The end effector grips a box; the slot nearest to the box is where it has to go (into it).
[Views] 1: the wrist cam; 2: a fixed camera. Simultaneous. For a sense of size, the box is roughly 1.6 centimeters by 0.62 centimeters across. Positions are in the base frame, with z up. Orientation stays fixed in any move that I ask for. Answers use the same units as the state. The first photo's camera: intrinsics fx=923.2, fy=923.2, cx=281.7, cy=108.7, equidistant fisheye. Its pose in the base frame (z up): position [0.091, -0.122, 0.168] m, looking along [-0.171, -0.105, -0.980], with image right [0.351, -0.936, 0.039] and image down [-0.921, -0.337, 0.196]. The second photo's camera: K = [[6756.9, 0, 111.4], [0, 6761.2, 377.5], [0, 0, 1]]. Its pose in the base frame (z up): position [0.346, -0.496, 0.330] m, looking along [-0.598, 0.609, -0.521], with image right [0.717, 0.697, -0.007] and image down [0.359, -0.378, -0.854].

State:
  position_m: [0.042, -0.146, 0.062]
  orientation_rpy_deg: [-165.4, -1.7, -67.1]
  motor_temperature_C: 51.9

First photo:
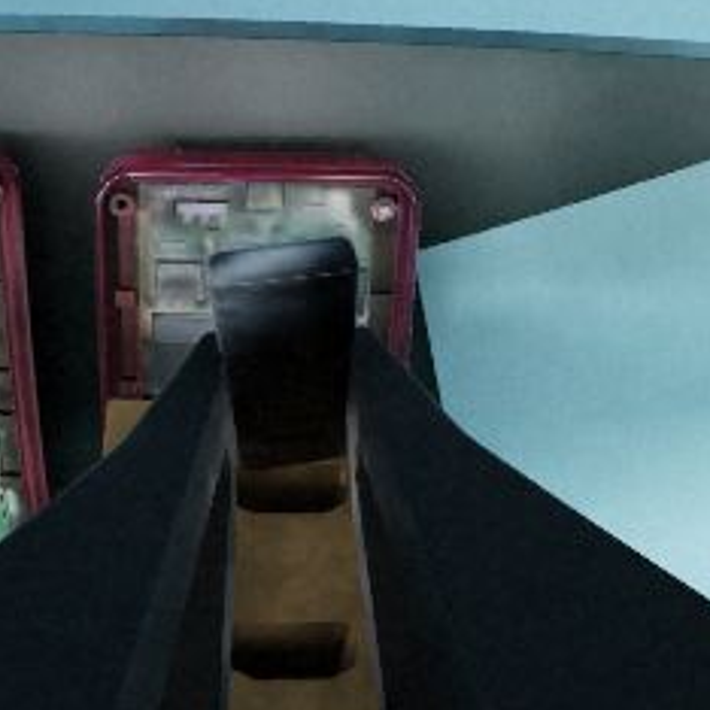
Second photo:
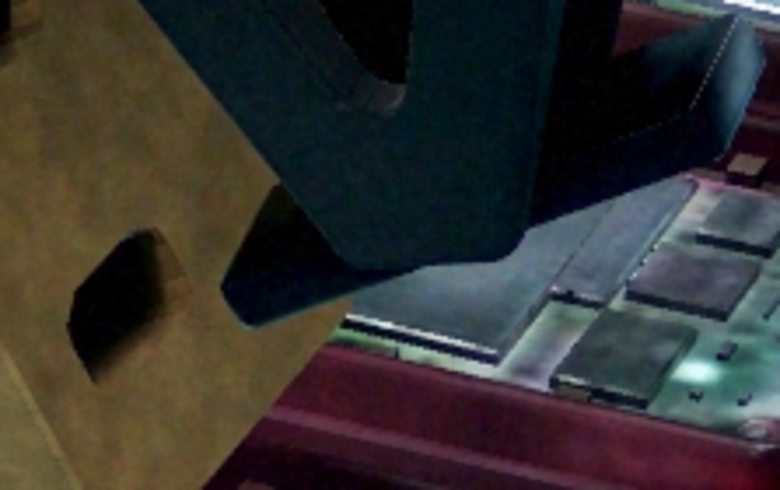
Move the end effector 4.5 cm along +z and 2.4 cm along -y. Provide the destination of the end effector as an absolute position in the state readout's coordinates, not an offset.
[0.042, -0.170, 0.107]

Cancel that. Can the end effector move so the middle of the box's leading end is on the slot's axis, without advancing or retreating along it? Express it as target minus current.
[0.000, 0.000, 0.000]
